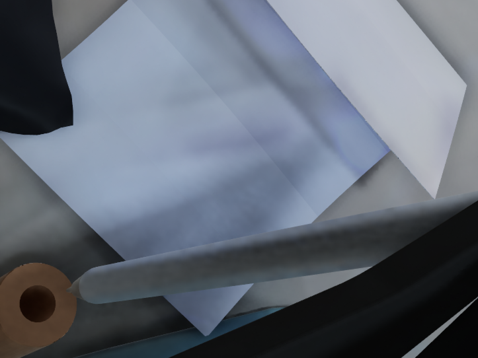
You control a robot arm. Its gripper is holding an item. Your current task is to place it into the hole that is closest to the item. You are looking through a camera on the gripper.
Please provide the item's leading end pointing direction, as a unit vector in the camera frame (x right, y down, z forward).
[-0.77, 0.24, 0.59]
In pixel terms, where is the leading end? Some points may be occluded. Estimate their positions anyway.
(67, 290)
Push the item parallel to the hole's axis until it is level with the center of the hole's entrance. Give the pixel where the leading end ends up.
(12, 318)
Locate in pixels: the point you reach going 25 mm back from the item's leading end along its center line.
(130, 280)
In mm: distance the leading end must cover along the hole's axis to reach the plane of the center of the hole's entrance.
30.8 mm
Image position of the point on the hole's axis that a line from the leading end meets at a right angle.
(93, 274)
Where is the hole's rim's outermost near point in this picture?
(21, 312)
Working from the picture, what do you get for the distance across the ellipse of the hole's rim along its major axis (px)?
37
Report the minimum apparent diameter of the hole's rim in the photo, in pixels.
36
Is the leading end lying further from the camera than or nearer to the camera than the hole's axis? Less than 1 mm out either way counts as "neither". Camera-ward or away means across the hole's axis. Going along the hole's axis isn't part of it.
Nearer
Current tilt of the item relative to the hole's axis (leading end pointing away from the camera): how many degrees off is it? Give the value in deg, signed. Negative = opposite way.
-1.1
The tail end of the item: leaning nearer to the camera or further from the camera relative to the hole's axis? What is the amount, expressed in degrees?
1.1 degrees further
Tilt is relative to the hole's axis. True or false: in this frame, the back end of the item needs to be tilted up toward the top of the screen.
True
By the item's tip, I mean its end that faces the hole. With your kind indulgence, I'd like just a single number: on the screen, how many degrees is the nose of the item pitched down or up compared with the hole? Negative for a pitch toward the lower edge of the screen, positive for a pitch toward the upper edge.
+10.1°
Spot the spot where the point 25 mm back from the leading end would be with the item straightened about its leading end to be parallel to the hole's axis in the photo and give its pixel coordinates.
(120, 262)
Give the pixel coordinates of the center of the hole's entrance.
(37, 303)
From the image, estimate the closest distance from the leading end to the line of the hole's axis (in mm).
7.9
